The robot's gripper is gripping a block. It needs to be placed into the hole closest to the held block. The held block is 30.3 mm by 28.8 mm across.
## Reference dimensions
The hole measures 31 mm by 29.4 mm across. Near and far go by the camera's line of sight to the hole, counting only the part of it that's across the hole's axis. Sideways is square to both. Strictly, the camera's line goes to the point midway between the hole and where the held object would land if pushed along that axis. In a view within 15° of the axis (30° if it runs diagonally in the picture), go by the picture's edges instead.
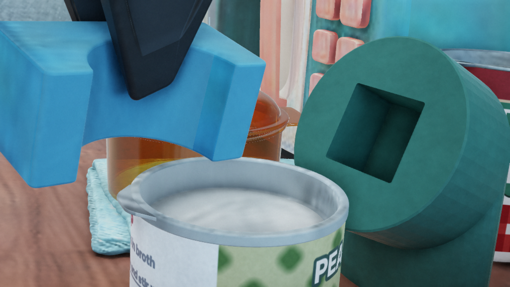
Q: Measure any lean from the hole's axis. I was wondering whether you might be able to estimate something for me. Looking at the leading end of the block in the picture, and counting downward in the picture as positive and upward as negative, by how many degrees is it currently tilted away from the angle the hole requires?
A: -23°
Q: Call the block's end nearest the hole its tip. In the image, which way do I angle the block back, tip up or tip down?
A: Tip down
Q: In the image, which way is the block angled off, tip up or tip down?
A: Tip up
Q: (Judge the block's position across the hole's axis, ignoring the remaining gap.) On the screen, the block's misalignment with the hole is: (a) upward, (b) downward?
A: (b) downward
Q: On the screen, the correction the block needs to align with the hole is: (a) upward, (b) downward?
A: (a) upward
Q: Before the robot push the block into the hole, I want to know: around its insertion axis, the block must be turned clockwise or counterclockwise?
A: Counterclockwise
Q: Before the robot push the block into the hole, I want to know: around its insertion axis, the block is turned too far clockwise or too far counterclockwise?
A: Too far clockwise
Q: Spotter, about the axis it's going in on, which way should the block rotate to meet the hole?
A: Counterclockwise
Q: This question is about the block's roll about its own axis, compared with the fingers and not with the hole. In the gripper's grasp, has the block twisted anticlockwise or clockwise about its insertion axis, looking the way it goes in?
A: Clockwise
